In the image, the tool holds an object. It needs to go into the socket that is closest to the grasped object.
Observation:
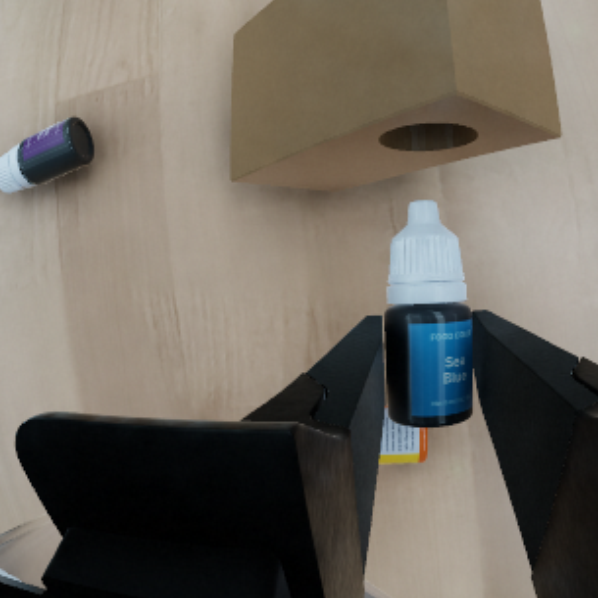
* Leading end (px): (422, 201)
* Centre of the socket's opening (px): (428, 138)
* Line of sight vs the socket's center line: 74°
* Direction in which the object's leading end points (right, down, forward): [-0.04, -1.00, 0.02]
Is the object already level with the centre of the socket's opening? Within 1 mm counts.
No
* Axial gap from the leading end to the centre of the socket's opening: 13.3 mm
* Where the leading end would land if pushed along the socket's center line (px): (419, 142)
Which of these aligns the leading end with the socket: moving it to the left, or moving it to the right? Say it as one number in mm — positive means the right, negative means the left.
2.1
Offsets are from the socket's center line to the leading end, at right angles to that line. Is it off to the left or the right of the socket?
left
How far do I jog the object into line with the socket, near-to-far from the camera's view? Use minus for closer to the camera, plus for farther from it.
-3.3 mm
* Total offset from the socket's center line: 3.9 mm
